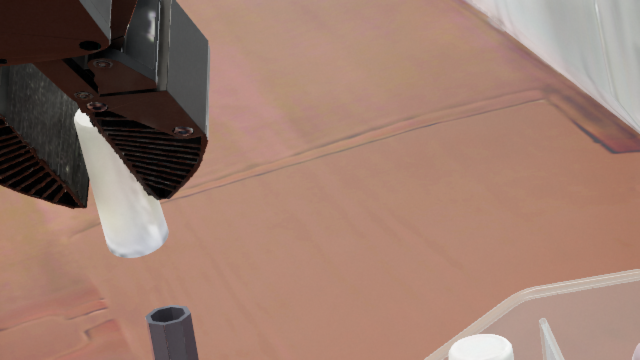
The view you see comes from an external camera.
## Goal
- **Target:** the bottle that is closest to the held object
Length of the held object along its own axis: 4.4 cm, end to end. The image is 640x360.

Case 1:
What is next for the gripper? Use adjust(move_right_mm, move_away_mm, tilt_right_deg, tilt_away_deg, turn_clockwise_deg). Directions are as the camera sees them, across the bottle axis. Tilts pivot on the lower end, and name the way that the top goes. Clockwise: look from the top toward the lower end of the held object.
adjust(4.5, 1.1, 5, 14, 0)
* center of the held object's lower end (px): [137, 237]
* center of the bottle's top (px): [167, 314]
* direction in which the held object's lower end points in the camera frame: [0.19, 0.79, 0.58]
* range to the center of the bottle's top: 71.7 cm
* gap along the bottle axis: 25 mm
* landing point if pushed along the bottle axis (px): [152, 319]
